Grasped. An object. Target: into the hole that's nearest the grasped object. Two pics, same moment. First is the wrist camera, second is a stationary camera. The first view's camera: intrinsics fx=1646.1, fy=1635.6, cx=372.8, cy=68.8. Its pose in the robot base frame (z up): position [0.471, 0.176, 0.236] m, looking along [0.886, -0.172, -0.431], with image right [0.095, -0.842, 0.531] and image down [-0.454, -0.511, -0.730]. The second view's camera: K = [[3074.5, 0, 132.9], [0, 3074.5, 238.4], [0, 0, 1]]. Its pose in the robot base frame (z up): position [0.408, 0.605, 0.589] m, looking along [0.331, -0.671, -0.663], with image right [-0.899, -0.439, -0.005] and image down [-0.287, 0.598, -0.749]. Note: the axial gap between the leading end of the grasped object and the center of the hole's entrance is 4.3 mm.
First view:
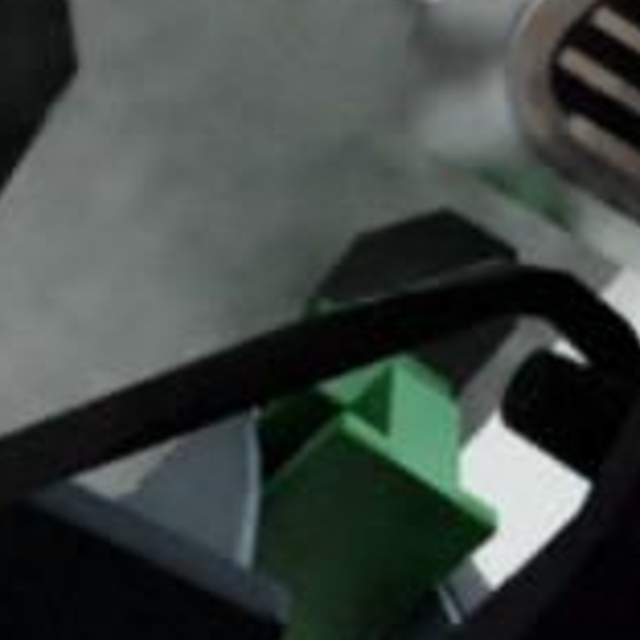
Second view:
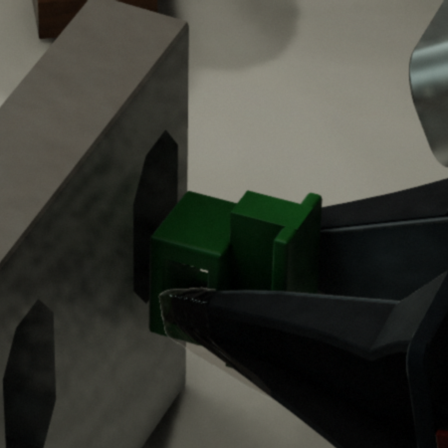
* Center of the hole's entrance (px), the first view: [382, 350]
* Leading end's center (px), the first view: [320, 404]
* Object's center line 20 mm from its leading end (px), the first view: [307, 511]
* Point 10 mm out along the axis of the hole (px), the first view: [375, 399]
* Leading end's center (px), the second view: [166, 260]
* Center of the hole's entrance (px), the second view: [155, 218]
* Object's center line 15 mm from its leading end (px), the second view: [225, 276]
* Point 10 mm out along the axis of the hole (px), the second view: [194, 230]
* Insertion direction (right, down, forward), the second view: [-0.90, -0.29, 0.33]
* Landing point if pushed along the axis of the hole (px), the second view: [149, 255]
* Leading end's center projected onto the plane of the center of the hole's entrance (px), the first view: [325, 383]

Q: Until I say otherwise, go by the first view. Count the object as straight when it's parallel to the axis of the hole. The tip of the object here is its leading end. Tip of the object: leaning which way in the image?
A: Left

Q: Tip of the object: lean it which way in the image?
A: Right

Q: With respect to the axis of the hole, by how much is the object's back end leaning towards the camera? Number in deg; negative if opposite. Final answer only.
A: 1

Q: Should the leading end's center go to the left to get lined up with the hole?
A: No

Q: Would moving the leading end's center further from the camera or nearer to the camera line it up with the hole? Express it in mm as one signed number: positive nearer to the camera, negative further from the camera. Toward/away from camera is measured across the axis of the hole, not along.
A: 7.0

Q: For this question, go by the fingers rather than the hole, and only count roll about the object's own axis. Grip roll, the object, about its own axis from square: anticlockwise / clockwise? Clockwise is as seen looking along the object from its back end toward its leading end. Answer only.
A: Clockwise

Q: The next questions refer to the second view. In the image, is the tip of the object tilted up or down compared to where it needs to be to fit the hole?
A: down

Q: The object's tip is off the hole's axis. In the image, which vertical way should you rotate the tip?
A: Up

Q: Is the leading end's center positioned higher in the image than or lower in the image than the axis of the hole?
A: Lower

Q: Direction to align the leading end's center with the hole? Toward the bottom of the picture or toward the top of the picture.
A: Up
